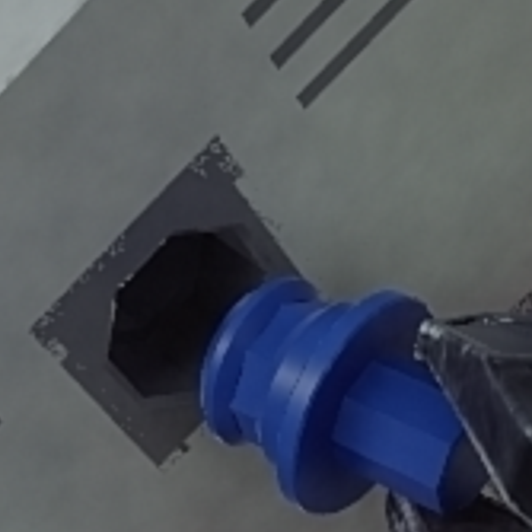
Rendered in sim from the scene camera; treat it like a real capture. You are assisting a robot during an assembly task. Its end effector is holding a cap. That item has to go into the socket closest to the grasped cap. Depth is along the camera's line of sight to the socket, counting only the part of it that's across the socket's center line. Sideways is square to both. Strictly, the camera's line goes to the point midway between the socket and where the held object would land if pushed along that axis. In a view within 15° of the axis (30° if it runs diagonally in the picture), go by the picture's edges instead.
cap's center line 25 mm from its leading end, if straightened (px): (388, 468)
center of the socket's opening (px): (189, 318)
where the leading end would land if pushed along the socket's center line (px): (192, 311)

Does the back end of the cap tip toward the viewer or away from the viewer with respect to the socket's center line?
away

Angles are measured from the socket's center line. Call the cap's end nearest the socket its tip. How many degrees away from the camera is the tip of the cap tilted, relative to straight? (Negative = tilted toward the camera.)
-15°
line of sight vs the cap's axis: 59°
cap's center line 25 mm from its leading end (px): (449, 447)

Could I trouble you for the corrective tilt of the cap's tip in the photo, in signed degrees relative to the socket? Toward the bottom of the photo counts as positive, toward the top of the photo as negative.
-12°
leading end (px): (246, 354)
